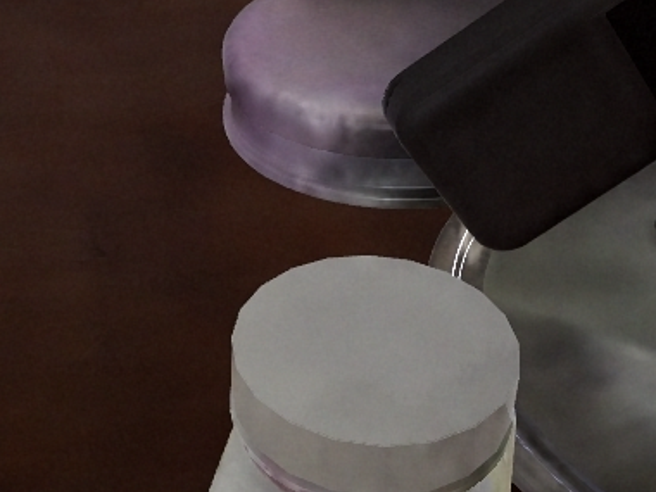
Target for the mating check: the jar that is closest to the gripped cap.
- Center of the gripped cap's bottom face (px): [409, 107]
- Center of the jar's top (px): [375, 340]
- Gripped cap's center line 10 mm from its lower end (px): [407, 30]
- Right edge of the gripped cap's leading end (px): [603, 106]
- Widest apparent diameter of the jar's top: 290 px
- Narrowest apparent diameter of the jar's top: 188 px
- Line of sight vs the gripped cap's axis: 61°
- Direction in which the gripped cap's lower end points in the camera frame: [0.07, 0.86, 0.51]
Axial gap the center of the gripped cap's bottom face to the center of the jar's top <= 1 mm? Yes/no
No
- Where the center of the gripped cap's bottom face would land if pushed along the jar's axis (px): [389, 337]
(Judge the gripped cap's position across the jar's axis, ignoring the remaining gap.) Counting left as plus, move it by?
1.8 mm
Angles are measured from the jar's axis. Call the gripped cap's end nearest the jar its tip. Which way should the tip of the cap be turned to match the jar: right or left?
Left
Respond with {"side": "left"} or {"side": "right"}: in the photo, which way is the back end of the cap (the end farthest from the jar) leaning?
{"side": "left"}
